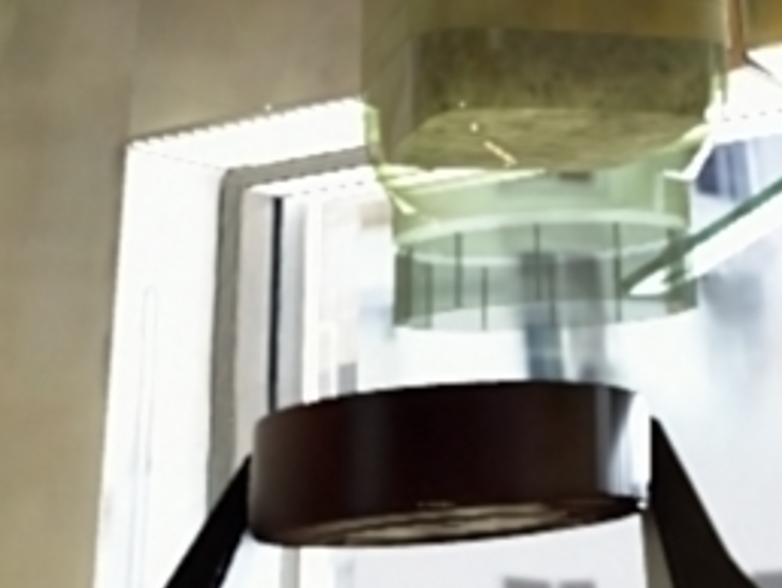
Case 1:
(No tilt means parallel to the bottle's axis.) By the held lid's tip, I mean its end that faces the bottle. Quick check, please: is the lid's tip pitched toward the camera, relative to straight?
No
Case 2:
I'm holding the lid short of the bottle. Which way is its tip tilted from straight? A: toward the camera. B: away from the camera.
B
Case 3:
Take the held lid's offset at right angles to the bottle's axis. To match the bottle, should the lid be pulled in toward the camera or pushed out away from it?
Pushed out
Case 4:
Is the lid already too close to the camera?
Yes
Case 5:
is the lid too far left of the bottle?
yes
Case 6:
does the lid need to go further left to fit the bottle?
no
